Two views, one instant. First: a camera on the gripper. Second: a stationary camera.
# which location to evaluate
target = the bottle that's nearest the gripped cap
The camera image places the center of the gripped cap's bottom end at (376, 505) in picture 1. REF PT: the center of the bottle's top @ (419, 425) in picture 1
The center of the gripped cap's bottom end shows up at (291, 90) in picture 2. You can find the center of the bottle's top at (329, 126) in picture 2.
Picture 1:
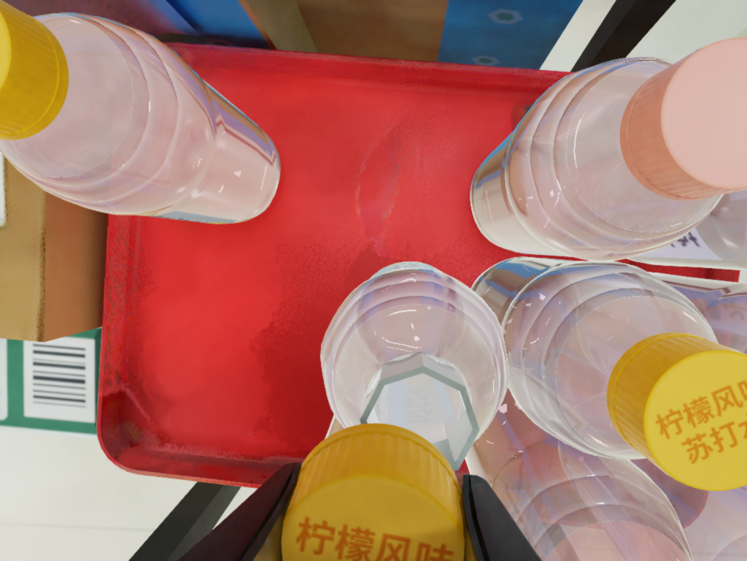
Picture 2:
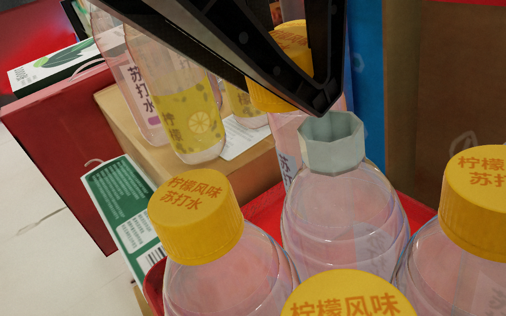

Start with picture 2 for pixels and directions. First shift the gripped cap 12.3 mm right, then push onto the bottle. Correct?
Yes. It's already straight, so go ahead.
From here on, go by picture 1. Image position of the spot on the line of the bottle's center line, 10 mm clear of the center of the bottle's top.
(421, 442)
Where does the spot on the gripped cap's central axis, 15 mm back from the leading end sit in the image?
(371, 555)
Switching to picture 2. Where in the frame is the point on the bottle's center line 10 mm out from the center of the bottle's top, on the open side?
(326, 104)
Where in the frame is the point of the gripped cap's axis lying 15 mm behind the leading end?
(283, 52)
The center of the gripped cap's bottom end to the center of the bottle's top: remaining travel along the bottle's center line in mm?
18.4 mm
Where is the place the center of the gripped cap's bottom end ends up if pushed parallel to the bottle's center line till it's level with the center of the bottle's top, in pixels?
(298, 130)
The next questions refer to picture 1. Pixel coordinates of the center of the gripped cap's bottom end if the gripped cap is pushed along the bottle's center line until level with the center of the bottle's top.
(380, 464)
